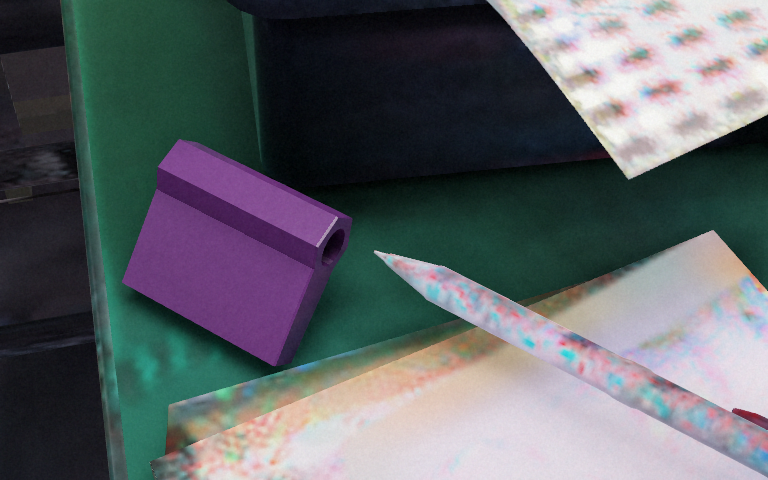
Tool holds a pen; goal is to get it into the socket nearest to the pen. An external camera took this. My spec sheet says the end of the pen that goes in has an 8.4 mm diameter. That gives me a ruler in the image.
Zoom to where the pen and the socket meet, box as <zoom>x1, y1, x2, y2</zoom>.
<zoom>300, 140, 510, 350</zoom>
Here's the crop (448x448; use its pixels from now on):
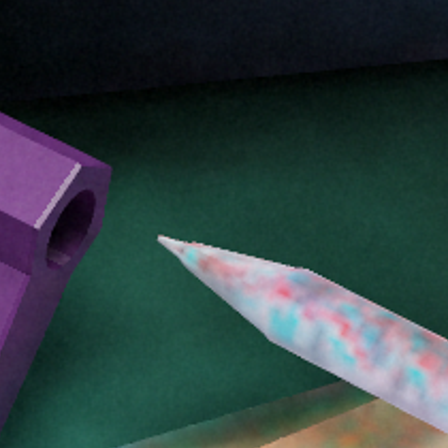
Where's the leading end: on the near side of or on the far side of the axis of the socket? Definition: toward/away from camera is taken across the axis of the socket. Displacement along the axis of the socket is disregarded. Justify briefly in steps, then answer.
Leading end at (158, 238), socket at (70, 229)
Gap along the axis ≈ 7.9 mm
Pushed straight in, it lands at (96, 207)
Its miss has a component of 13.2 px to the far side
Scale that way ≈ 3.37 px/mm
Offset = 13.2 / 3.37 = 3.9 mm
So: Far side
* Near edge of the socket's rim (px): (55, 222)
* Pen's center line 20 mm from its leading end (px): (321, 321)
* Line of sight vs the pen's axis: 71°
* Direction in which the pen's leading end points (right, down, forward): [-0.85, -0.43, 0.32]
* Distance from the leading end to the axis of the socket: 5.1 mm
